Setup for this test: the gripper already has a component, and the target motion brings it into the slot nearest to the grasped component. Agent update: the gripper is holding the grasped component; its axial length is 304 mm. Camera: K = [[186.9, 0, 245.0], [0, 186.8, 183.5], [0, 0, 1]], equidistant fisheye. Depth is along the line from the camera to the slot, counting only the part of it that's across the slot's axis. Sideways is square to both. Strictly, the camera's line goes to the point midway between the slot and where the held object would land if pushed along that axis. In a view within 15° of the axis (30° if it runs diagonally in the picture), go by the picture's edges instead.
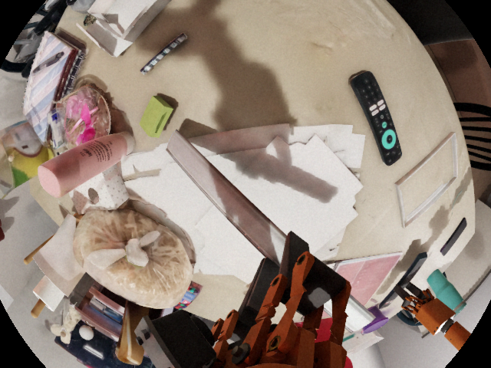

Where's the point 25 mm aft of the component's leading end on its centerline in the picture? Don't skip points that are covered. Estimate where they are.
x=180, y=150

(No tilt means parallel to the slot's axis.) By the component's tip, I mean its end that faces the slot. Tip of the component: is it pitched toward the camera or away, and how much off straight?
Away, 2°

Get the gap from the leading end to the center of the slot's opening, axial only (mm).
29.1 mm

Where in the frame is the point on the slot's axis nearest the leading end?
x=170, y=133

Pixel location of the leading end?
x=170, y=139

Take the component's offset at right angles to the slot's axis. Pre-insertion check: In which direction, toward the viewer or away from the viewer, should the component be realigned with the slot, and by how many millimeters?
Toward the viewer, 8.8 mm

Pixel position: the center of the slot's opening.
x=160, y=122

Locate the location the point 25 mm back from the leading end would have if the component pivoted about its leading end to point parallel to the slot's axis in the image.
x=180, y=150

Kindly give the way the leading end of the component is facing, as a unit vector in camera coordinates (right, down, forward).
[-0.69, -0.64, 0.33]

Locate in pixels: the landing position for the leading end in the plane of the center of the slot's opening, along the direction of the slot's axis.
x=160, y=128
